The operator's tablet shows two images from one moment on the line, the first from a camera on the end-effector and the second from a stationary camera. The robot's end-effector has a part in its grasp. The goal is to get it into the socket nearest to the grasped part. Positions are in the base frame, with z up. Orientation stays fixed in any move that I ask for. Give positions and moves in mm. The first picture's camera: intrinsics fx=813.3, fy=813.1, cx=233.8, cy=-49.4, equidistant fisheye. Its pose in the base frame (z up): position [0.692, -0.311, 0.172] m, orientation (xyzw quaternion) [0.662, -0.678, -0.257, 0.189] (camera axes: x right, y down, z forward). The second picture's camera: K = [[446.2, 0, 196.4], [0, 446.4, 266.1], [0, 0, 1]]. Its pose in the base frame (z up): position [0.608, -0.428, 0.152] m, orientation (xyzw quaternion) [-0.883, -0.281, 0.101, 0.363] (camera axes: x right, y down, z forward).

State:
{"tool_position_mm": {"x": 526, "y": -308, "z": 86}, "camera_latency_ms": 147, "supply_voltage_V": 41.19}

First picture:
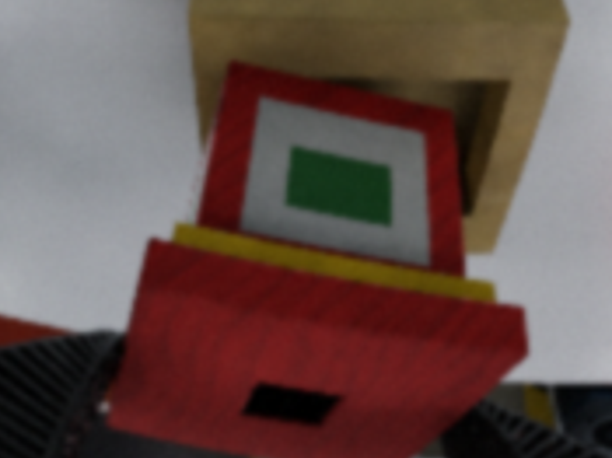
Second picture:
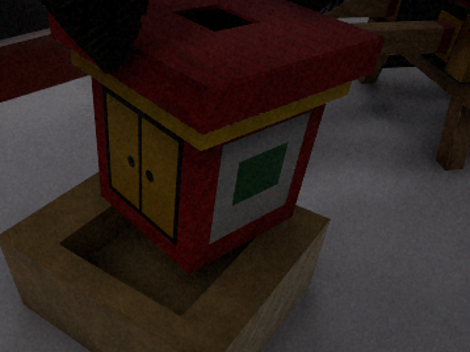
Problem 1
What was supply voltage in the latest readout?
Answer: 41.19 V
